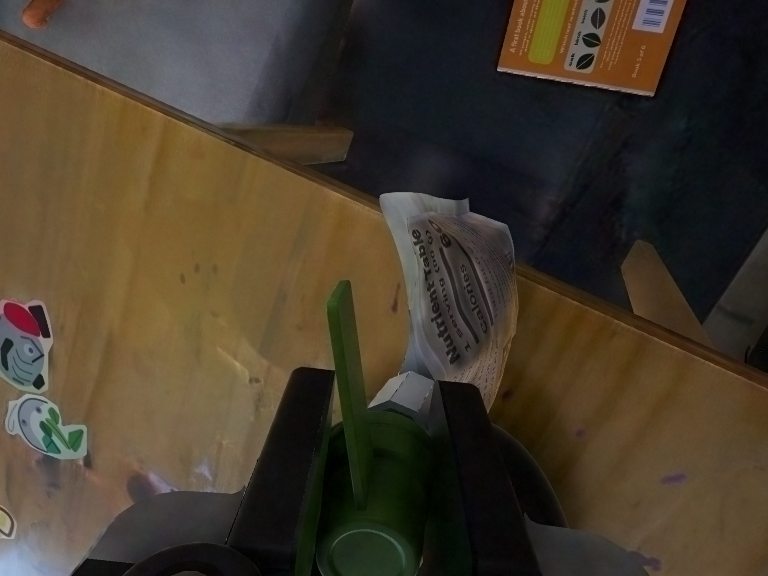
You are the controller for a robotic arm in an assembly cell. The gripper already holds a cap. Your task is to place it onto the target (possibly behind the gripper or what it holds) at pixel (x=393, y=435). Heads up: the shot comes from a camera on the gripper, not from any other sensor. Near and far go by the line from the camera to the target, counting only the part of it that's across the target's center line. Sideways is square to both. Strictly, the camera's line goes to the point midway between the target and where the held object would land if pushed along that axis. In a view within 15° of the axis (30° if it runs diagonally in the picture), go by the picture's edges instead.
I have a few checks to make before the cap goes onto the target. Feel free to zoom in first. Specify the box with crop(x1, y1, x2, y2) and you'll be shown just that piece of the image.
crop(280, 340, 510, 570)
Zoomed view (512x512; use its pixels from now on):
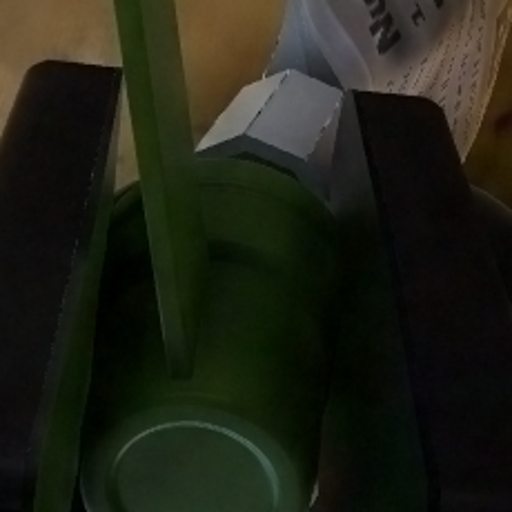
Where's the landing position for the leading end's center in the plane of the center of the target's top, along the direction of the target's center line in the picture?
[242, 236]
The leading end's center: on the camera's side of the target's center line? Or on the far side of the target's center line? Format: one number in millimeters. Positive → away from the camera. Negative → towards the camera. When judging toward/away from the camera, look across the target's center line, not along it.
2.2
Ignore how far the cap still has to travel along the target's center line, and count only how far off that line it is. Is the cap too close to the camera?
No.
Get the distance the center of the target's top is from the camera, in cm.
8.7 cm
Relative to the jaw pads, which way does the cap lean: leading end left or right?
right
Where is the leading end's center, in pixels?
[224, 267]
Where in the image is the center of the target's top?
[253, 213]
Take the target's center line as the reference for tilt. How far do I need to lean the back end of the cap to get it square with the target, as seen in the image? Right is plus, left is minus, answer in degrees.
-13°
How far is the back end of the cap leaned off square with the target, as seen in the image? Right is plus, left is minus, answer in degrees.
13°
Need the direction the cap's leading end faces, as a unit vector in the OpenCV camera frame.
[0.09, -0.29, 0.95]
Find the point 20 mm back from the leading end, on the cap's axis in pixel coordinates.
[189, 492]
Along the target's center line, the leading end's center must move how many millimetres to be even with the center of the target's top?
4.2 mm
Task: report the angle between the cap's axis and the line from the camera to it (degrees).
36°
